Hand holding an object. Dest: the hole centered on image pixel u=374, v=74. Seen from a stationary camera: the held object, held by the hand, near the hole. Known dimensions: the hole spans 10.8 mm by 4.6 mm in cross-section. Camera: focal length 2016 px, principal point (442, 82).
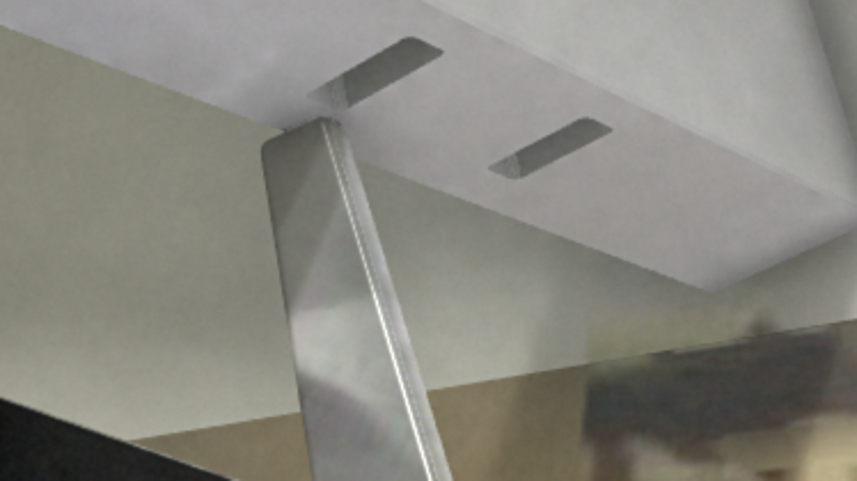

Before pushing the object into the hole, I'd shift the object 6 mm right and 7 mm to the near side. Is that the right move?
Not yet. Swing the object's back end 2° left and 3° to the far side, pivoting on its leading end. Twist it 11° counterclockwise, as seen from its back end. Then make that move, and slide it straight in.
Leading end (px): (301, 132)
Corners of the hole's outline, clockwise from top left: (303, 96), (409, 34), (447, 52), (342, 111)
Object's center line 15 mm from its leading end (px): (338, 299)
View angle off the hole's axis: 61°
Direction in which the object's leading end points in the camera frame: [-0.22, -0.83, 0.51]

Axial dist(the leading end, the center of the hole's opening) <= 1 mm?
Yes
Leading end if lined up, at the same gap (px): (374, 74)
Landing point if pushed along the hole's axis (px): (301, 133)
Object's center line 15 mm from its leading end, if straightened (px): (330, 305)
